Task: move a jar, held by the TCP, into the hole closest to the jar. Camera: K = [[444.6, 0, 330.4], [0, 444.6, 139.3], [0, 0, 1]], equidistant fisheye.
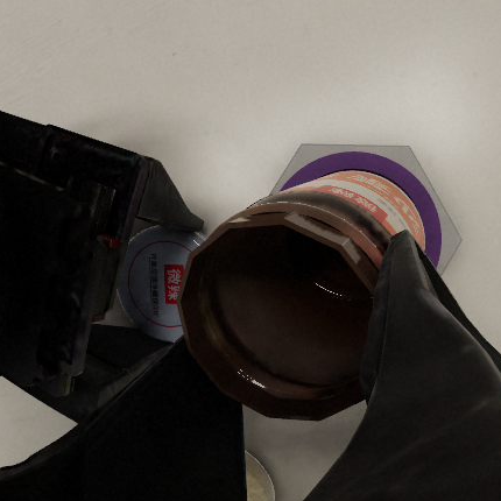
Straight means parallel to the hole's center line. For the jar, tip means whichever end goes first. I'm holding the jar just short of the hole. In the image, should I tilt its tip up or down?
Down
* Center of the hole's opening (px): (353, 239)
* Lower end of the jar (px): (355, 239)
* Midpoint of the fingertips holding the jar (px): (284, 274)
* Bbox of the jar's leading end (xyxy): [292, 173, 421, 301]
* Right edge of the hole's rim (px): (424, 238)
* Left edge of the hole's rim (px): (282, 239)
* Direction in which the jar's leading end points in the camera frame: [0.25, -0.01, 0.97]
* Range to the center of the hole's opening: 20.6 cm
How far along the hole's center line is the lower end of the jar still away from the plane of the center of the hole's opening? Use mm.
Hard to tell from nearly end-on: roughly 0 to 22 mm. A side view would help.
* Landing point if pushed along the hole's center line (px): (355, 239)
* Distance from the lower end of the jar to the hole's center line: 0.8 mm
